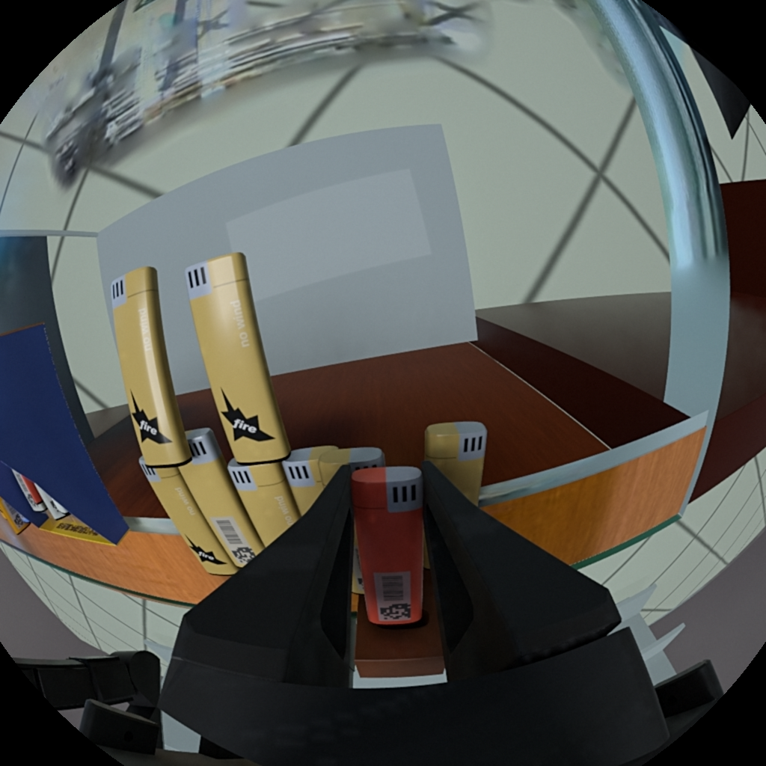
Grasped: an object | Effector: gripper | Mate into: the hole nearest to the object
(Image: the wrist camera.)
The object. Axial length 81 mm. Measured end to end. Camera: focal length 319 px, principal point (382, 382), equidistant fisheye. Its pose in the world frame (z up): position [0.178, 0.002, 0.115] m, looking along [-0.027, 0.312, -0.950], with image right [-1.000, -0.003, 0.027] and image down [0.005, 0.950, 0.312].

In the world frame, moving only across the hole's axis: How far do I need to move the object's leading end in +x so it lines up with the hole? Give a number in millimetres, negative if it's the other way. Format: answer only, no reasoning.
-3.4
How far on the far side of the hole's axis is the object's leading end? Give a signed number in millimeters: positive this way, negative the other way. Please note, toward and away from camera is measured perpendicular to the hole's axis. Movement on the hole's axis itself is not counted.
-0.3
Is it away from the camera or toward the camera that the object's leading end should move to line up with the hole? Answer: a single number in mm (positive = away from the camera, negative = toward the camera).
0.3
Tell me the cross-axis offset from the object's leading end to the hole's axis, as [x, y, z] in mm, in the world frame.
[-3.4, -0.2, -0.2]
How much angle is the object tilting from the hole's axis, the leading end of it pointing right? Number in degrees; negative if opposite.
0
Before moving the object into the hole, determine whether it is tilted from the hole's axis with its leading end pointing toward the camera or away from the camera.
Toward
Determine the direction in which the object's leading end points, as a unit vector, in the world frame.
[-0.06, 0.99, 0.11]
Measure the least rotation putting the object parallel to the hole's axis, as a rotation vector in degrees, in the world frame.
[-6, 0, 0]
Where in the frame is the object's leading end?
(395, 617)
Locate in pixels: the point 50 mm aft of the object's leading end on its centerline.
(390, 542)
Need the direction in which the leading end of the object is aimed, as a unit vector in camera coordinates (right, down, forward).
[0.06, 0.98, 0.21]
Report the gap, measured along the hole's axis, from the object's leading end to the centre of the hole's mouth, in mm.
2.8 mm
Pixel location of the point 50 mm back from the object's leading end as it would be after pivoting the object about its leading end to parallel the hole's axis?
(391, 552)
